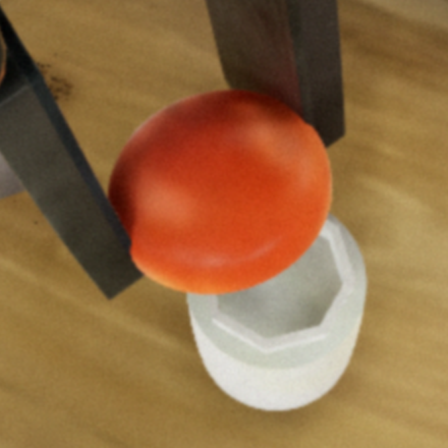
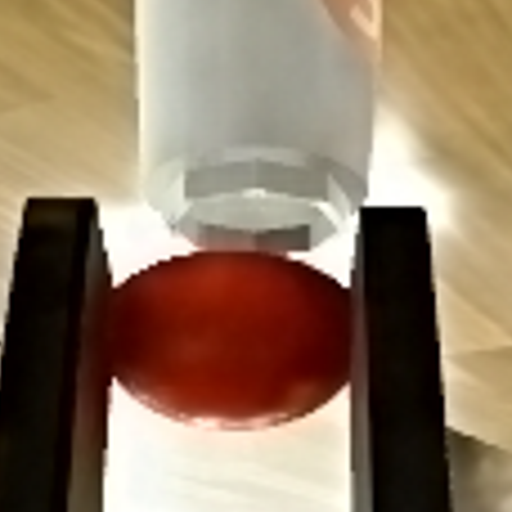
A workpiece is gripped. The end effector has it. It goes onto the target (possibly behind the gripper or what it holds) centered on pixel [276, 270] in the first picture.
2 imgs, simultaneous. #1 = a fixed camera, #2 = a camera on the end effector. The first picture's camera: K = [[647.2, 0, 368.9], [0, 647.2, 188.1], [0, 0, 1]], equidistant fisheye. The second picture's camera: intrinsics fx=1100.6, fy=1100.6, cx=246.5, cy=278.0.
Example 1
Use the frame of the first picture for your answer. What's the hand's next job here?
Swing the workpiece's tail end 7 deg right and 12 deg toward the camera, pivoting on its leading end. Move the workpiece 6.8 mm right and 6.4 mm toward the camera. Then guide it straight on.
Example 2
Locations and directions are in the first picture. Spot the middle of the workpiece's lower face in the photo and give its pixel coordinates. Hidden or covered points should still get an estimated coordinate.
(221,195)
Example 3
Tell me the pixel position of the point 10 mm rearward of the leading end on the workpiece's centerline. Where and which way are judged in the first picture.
(204,147)
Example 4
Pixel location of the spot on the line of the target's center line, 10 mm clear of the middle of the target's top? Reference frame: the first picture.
(277,249)
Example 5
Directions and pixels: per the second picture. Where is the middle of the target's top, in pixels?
(255,228)
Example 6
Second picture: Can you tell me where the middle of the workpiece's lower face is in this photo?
(232,322)
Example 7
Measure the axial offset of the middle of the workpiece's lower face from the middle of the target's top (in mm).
15.1 mm
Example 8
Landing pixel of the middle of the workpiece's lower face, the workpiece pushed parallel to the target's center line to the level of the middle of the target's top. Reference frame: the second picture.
(235,199)
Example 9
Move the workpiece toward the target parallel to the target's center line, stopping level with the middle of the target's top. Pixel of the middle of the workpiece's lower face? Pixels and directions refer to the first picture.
(228,234)
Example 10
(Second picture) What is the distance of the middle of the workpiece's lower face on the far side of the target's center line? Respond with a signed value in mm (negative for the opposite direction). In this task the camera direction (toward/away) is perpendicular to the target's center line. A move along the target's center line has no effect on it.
-9.0
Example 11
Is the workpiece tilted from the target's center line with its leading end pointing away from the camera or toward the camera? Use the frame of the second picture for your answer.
Away
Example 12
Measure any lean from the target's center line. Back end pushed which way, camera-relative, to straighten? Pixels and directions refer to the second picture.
Away from the camera.
